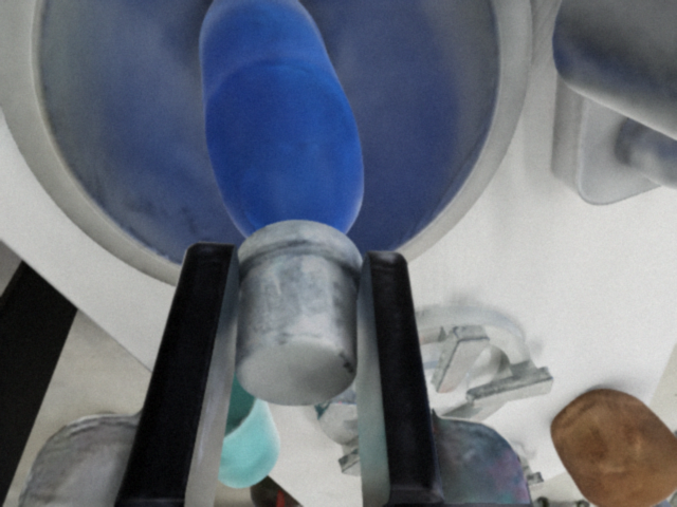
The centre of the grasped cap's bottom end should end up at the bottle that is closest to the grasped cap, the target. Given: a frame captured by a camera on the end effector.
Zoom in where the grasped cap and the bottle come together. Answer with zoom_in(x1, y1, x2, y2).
zoom_in(170, 90, 550, 470)
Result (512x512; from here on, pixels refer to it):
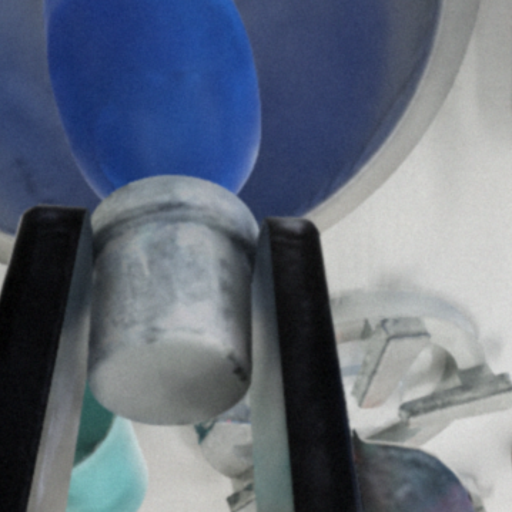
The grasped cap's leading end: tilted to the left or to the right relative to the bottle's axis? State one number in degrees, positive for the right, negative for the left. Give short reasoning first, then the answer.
Leading end at [173, 243]
20 mm back along its center line: [171, 354]
If it were straight, that would be at [193, 351]
The difference has a component of 22.5 px to the left
At about 8.28 px/mm, that's 22.5 / 8.28 = 2.7 mm
Its tail end leans asin(2.7 / 20) = 8° that way, so its leading end points to the right
So: +8
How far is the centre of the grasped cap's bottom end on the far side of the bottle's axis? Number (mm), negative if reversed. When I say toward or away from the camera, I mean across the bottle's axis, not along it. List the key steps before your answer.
Leading end at [173, 243], bottle at [176, 179]
Gap along the axis ≈ 20.9 mm
Pushed straight on, it lands at [159, 164]
Its miss has a component of 17.6 px nearer to the camera
Scale that way ≈ 4.61 px/mm
Offset = 17.6 / 4.61 = 3.8 mm
So: -3.8
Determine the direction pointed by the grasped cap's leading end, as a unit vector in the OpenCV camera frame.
[-0.05, -0.65, 0.76]
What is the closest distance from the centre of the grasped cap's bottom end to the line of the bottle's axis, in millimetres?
4.5 mm
